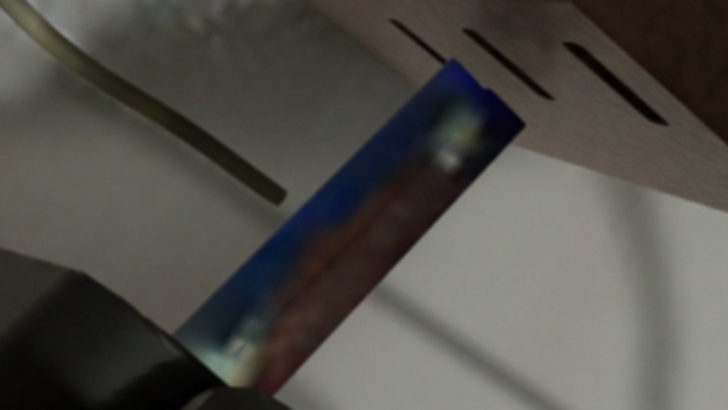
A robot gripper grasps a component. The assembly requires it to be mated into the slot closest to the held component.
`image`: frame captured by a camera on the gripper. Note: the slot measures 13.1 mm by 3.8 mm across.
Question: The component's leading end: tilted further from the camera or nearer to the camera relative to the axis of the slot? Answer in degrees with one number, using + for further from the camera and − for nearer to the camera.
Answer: -1
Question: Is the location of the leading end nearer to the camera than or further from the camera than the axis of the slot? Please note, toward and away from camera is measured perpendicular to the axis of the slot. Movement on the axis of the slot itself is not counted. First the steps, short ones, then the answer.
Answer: Leading end at [491, 89], slot at [509, 65]
Gap along the axis ≈ 2.9 mm
Pushed straight in, it lands at [506, 68]
Its miss has a component of 3.9 px further from the camera
Scale that way ≈ 1.98 px/mm
Offset = 3.9 / 1.98 = 2.0 mm
So: Further
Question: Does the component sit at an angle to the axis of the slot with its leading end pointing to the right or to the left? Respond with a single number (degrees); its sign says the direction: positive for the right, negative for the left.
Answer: +10
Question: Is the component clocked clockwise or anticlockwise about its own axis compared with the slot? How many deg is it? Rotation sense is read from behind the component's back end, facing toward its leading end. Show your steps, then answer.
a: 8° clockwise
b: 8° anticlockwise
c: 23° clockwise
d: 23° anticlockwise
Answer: Across its leading end, its midline runs from [457, 53] to [524, 125]
Matched to the slot, that would run from [459, 54] to [522, 124]
So it's rolled about 8° anticlockwise
So: b
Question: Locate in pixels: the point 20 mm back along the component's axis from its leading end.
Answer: [362, 222]
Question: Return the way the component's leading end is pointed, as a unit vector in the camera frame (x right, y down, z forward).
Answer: [0.69, -0.72, 0.08]
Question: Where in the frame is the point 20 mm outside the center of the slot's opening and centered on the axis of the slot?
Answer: [403, 219]
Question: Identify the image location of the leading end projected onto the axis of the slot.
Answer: [493, 87]
